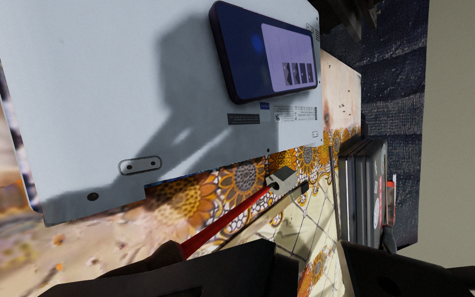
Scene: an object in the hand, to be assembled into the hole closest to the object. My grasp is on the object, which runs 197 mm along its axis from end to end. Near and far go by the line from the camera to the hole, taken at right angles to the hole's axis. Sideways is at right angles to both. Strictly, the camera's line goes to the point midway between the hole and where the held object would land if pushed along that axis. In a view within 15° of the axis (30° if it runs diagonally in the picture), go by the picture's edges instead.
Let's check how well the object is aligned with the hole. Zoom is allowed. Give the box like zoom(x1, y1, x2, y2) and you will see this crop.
zoom(200, 130, 300, 230)
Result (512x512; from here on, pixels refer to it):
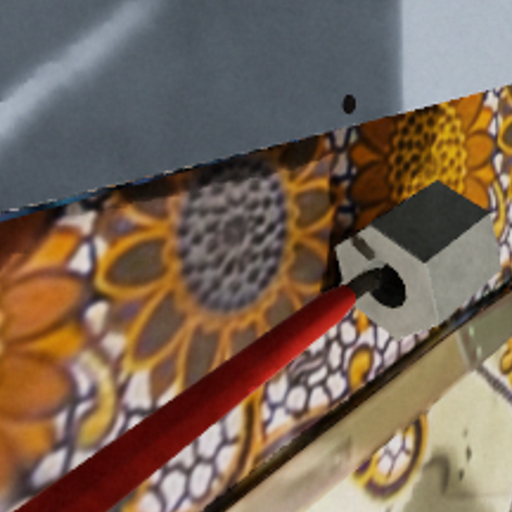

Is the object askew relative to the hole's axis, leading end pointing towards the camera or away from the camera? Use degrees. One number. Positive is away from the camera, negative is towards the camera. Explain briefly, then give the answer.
If it were straight, the object would be seen about 48° from end-on
It's seen about 39° from end-on
Its tail end leans 48 - 39 = 9° towards the camera, so its leading end points away from the camera
Final answer: 9

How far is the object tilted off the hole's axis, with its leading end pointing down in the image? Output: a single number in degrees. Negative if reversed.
1

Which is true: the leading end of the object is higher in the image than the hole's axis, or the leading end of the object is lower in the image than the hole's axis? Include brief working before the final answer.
Leading end at [380, 270], hole at [383, 283]
Gap along the axis ≈ 0.3 mm
Pushed straight in, it lands at [381, 269]
Its miss has a component of 12.6 px up in the image
Scale that way ≈ 4.84 px/mm
Offset = 12.6 / 4.84 = 2.6 mm
Final answer: Higher

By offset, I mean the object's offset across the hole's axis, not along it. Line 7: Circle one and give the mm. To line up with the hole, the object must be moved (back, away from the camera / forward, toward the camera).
Back, away from the camera, 2.4 mm

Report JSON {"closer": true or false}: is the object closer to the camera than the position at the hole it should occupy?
{"closer": true}
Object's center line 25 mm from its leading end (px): [314, 316]
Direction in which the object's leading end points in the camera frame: [0.69, -0.19, 0.69]
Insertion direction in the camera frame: [0.75, -0.30, 0.58]
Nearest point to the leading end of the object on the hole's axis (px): [382, 284]
